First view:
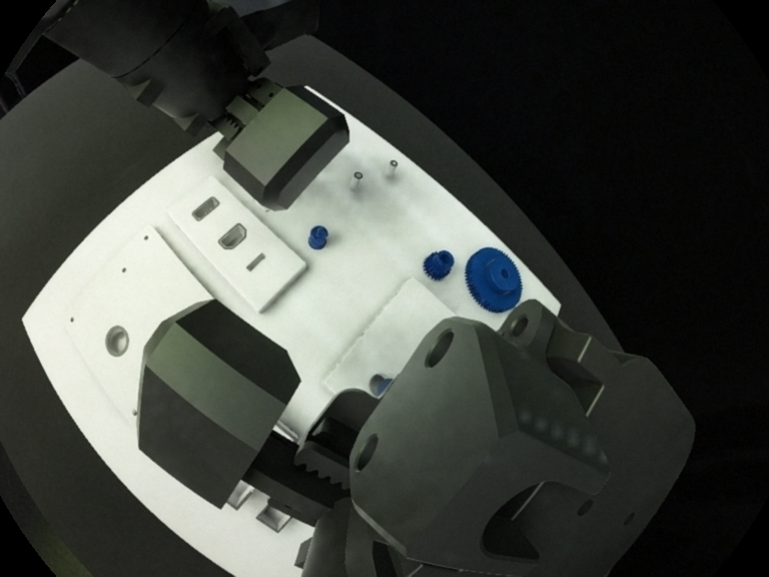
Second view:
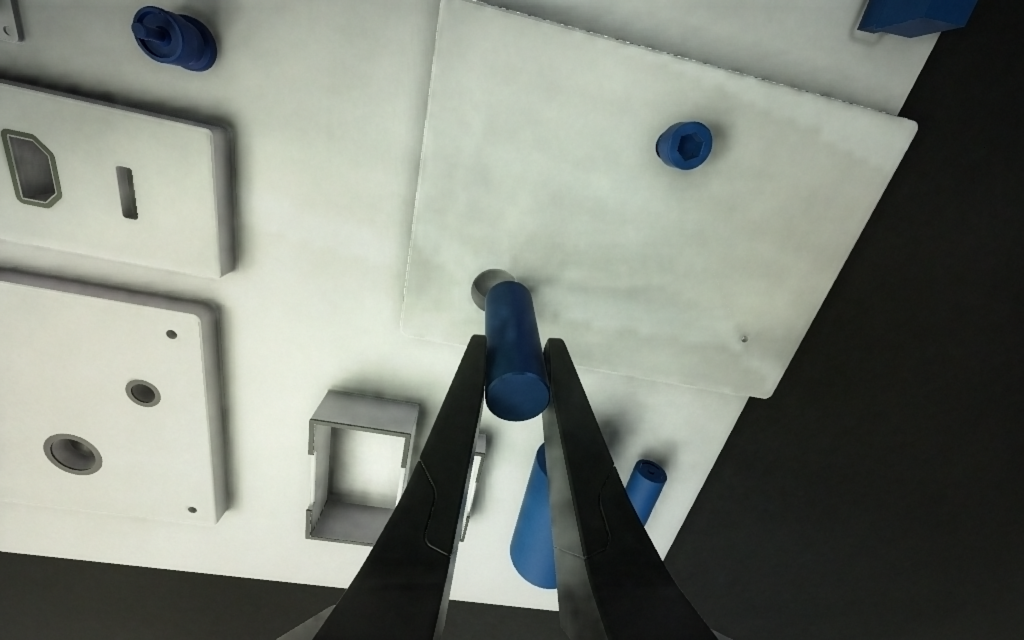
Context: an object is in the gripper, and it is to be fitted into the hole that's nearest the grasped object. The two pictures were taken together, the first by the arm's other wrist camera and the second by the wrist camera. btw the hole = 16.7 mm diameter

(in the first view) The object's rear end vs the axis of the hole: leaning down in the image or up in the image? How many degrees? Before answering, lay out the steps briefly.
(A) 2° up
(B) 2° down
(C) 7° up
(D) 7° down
Leading end at (388, 390)
10 mm back along its center line: (393, 392)
If it were straight, that would be at (394, 390)
The difference has a component of 1.9 px down in the image
At about 1.56 px/mm, that's 1.9 / 1.56 = 1.2 mm
Its rear end leans asin(1.2 / 10) = 7° that way, so its leading end points up in the image
Answer: D
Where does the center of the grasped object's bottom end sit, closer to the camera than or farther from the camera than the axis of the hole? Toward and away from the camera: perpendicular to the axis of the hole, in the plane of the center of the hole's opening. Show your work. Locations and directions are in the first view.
The first view: leading end at (388, 390), hole at (381, 385)
The second view: leading end at (508, 301), hole at (495, 291)
Let g be the gap along the axis, d the offset away from the first view's camera, and s the offset downward in the first view
s ≈ 3.2 mm
In the first view it looks 5.0 mm out along the axis: 0.3 g + 0.95 d - 0.02 s = 5.0
In the second view it looks 3.2 mm out along the axis: 0.35 g - 0.44 d + 0.83 s = 3.2
Solving: g = 5.9 mm, d = 3.5 mm
Answer: farther
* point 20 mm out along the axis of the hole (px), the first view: (390, 385)
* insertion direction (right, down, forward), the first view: [-0.31, 0.31, 0.90]
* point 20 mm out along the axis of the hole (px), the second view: (495, 314)
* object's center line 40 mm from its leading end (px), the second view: (515, 375)
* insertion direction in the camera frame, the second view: [-0.03, -0.41, 0.91]
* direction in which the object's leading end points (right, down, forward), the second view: [-0.05, -0.52, 0.85]
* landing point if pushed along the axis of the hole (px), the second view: (508, 295)
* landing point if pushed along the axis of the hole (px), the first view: (386, 390)
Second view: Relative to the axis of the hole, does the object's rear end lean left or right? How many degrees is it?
right, 1°
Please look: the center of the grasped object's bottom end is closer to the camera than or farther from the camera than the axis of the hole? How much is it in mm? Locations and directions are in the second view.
farther, 1.4 mm
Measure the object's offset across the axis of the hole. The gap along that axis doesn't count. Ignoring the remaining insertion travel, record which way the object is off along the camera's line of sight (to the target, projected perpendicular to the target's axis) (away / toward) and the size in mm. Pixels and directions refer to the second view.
Away, 1.4 mm
